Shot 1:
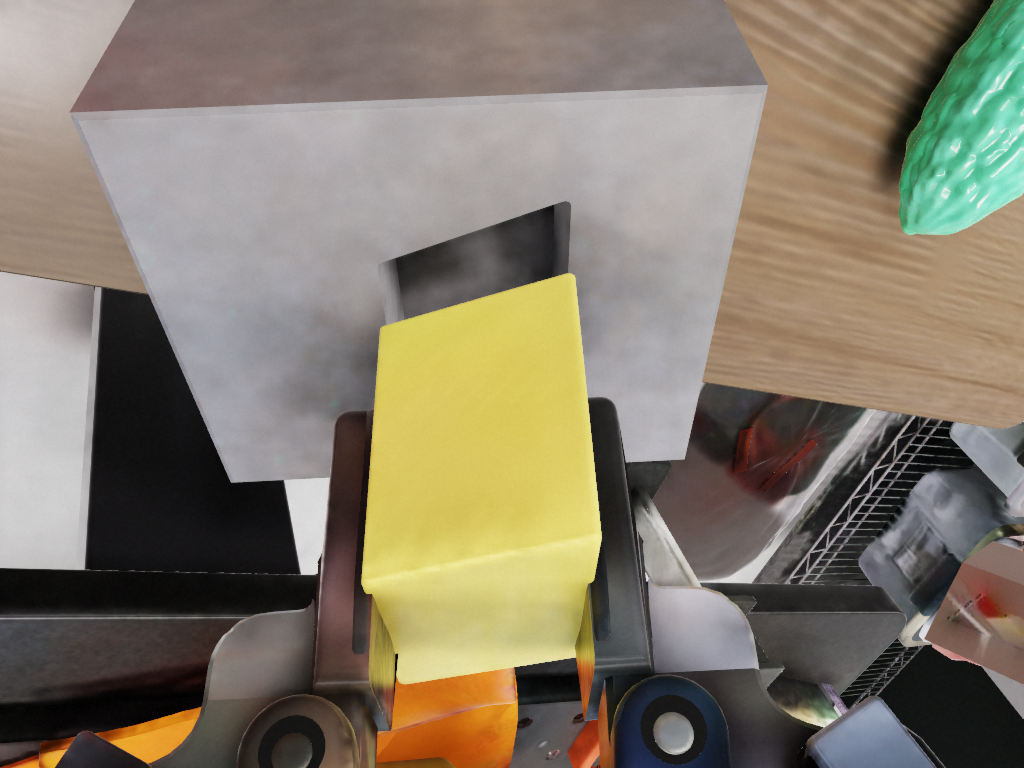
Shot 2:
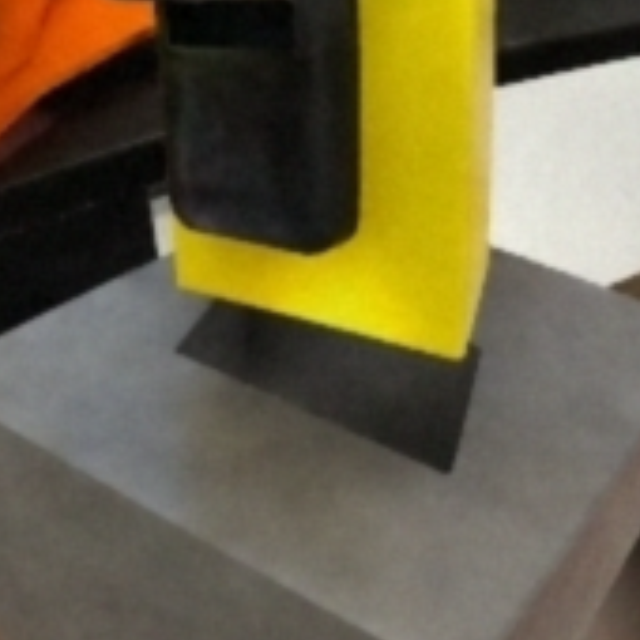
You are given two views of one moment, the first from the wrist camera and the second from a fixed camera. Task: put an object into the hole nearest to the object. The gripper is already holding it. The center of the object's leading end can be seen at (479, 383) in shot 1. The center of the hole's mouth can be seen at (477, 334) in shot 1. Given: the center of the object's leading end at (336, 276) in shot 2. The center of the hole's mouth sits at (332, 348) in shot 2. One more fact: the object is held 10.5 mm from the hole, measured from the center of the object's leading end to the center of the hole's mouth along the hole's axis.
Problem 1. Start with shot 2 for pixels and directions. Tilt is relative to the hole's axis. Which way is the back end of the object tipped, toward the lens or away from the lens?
Away from the lens
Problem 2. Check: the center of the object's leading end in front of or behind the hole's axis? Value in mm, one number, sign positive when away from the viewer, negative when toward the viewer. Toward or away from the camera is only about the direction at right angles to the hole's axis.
0.2
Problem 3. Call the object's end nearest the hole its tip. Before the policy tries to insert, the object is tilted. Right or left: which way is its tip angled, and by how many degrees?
Right, 5.6 degrees
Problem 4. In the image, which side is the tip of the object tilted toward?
Right
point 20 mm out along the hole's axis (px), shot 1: (480, 429)
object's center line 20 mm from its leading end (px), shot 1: (483, 499)
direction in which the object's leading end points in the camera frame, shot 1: [-0.05, -0.81, 0.58]
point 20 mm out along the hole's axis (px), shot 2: (345, 207)
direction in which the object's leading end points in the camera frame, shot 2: [0.06, 0.83, 0.55]
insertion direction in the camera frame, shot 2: [-0.03, 0.79, 0.62]
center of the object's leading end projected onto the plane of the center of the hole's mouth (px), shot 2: (329, 347)
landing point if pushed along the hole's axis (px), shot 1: (477, 336)
